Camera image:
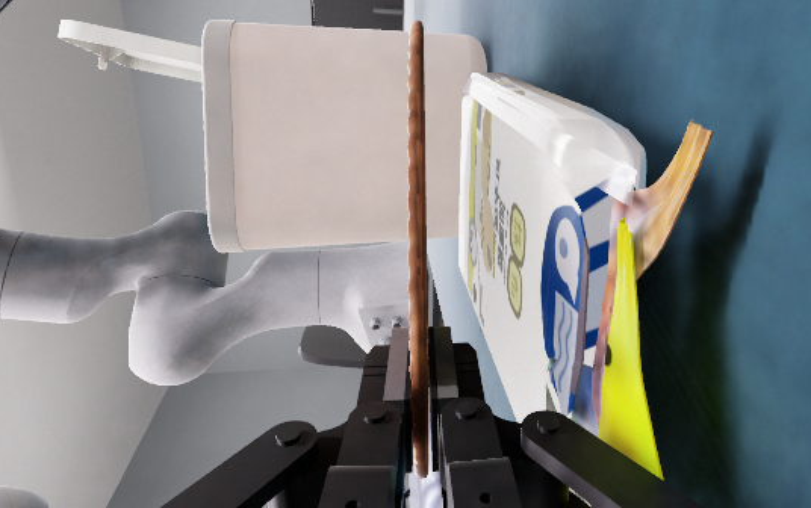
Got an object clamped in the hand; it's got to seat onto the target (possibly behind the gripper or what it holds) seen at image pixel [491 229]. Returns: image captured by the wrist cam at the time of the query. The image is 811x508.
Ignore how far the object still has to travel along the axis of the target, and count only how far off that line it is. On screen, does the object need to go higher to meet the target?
Yes
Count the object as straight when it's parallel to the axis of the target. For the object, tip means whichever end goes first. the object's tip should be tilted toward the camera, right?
no
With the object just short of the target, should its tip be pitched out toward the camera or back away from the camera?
Back away from the camera
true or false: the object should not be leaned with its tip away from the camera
false
